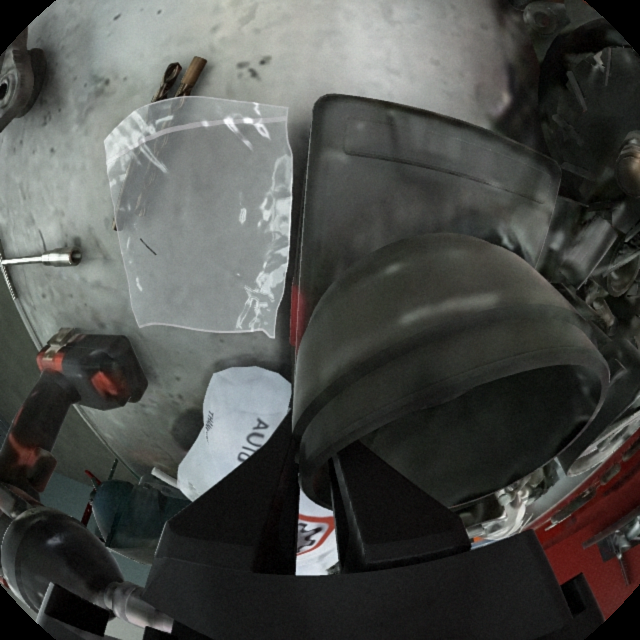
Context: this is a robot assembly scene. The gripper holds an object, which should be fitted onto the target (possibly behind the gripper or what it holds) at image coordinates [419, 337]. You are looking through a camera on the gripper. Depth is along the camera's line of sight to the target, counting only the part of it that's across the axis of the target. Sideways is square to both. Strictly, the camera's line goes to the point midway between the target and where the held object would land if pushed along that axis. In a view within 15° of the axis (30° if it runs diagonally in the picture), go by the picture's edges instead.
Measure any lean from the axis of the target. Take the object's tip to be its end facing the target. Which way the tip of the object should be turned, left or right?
It should be turned to the left.
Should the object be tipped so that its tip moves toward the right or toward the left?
Its tip should move toward the left.
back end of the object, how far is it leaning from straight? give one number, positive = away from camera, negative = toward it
+4°
